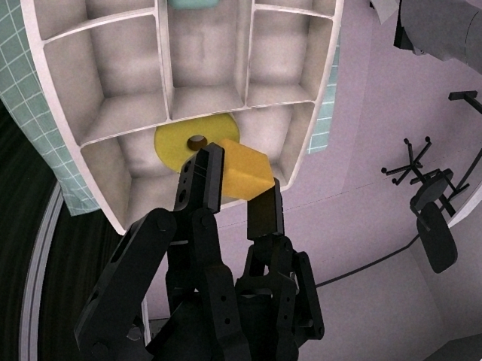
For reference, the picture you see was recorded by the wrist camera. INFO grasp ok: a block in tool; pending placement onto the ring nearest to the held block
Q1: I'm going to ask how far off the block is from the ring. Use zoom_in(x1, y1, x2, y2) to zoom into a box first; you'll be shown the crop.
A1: zoom_in(100, 0, 360, 260)
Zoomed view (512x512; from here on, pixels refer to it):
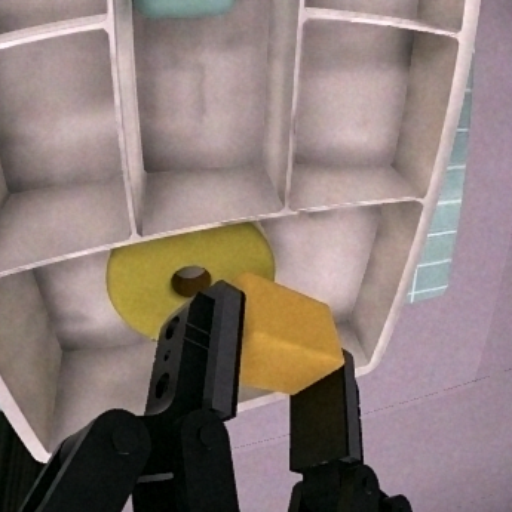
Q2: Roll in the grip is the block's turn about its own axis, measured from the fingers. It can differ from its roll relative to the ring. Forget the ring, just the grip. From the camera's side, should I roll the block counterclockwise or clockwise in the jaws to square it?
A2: clockwise
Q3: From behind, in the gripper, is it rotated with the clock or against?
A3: against
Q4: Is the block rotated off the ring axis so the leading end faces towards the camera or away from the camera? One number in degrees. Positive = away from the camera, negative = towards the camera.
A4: -14
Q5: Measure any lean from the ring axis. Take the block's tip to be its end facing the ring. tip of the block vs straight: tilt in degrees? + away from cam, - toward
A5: -14°
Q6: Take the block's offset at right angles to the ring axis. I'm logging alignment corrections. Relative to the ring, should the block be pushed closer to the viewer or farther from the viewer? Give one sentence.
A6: It should be pushed farther from the viewer.
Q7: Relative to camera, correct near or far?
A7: Far
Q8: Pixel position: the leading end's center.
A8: [264, 307]
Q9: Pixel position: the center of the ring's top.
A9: [191, 285]
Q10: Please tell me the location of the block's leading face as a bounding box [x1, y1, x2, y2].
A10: [194, 266, 330, 338]
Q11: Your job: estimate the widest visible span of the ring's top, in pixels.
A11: 168 px
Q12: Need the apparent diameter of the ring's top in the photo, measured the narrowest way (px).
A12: 133 px
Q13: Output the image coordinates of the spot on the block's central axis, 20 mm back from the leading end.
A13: [275, 363]
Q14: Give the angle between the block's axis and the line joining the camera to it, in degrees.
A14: 56°
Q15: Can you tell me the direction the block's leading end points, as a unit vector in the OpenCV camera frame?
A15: [-0.17, -0.87, 0.47]
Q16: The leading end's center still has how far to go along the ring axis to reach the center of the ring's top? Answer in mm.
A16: 32.9 mm
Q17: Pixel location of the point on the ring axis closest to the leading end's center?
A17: [198, 347]
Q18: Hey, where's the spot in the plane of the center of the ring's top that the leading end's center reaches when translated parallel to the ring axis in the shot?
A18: [248, 248]
